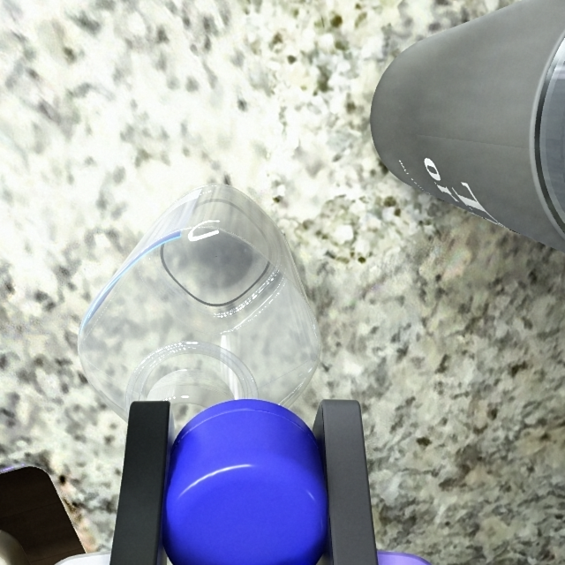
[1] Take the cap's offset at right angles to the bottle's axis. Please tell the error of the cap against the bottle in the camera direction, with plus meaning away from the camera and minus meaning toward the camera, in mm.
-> -3 mm
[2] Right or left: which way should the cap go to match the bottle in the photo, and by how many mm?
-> Left, 12 mm
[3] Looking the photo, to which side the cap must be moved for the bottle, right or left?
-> Left
